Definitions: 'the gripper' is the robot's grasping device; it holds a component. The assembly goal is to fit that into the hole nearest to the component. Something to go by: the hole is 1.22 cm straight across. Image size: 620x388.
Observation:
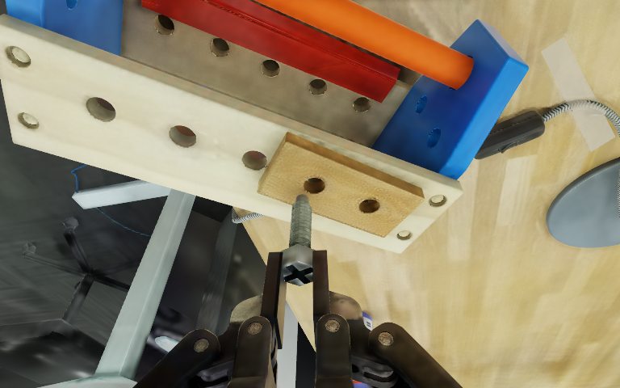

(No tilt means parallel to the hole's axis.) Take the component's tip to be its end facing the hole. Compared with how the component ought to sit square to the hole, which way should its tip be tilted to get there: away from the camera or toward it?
Toward it

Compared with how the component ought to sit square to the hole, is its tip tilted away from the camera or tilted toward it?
Away from the camera

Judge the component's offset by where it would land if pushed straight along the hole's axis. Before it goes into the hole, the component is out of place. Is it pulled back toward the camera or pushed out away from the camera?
Pushed out

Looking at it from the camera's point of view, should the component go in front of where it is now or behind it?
front
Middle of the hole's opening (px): (314, 186)
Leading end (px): (302, 198)
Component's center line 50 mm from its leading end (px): (298, 272)
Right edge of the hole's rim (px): (325, 186)
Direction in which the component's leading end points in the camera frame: [0.02, -0.67, 0.74]
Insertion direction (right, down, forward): [0.02, -0.71, 0.70]
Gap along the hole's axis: 4.5 mm
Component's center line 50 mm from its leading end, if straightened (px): (298, 275)
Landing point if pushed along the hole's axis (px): (302, 193)
